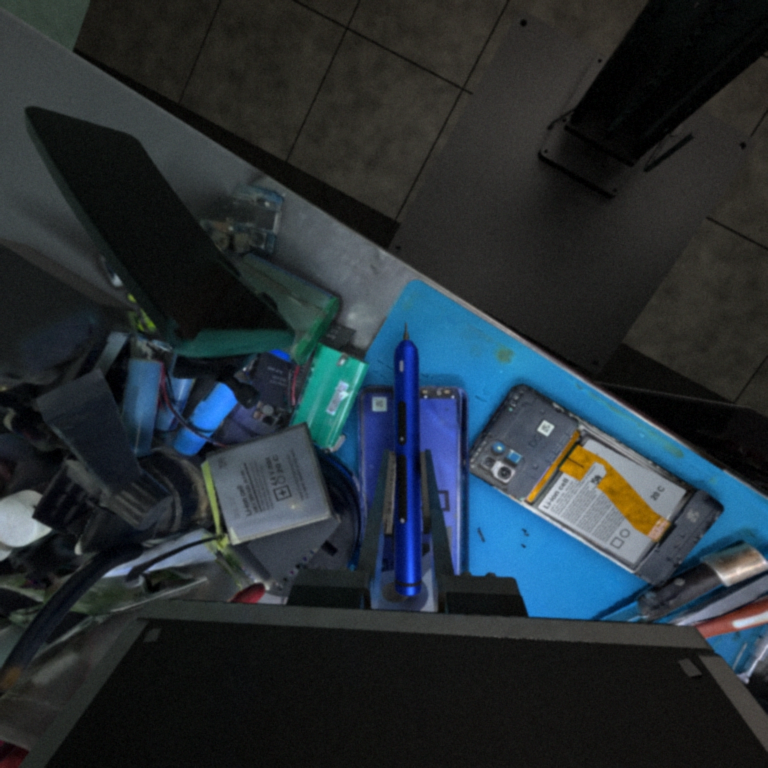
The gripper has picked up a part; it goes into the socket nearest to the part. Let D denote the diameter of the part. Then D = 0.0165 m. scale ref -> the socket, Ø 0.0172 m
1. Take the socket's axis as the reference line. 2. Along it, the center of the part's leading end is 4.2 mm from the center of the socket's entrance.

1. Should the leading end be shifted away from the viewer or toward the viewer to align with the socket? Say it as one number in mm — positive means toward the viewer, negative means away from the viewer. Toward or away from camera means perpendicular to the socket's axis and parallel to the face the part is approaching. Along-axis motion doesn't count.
-4.3
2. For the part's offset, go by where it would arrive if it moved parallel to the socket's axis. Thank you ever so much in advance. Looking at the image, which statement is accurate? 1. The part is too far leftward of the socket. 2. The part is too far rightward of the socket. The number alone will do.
2
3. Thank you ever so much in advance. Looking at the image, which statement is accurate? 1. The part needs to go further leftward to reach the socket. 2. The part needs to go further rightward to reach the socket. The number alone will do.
1
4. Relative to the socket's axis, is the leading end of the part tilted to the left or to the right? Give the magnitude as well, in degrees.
left, 1 deg
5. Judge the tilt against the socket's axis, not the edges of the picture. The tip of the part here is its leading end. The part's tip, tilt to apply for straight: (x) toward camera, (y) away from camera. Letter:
y
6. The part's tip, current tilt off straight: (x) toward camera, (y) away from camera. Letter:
x
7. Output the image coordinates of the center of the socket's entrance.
[395, 591]
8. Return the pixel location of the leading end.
[408, 590]
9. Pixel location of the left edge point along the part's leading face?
[394, 590]
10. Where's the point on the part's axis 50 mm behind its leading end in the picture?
[407, 503]
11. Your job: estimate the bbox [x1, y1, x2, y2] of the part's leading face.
[394, 584, 421, 598]
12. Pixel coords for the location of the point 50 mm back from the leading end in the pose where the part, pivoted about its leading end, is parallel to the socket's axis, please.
[407, 510]
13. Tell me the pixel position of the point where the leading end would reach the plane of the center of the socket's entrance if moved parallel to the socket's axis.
[408, 597]
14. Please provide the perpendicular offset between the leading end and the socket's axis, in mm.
8.7 mm
